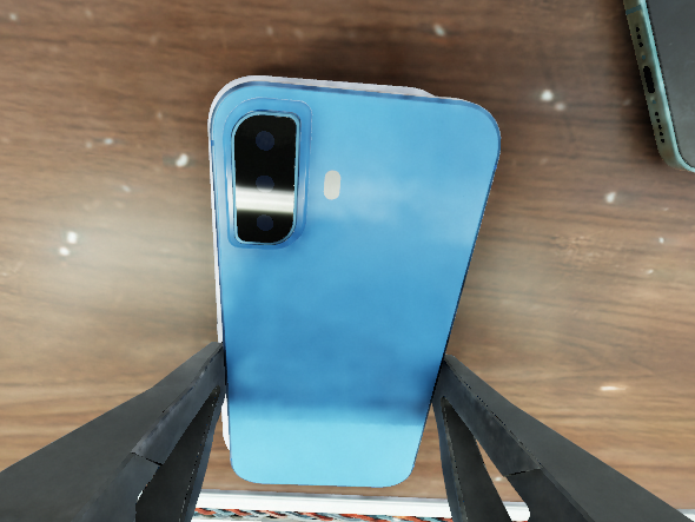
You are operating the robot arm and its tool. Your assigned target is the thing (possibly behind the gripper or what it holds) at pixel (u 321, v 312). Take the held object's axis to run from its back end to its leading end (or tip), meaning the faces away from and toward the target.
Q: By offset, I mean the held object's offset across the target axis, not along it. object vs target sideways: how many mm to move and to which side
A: 5.2 mm, left

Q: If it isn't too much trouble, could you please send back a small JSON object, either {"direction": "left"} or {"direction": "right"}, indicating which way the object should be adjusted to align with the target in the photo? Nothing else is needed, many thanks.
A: {"direction": "left"}

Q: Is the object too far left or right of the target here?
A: right

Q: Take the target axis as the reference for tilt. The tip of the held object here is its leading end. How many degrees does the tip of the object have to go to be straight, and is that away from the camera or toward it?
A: 6°, away from the camera

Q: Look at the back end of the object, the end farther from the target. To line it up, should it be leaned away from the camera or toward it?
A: Toward it
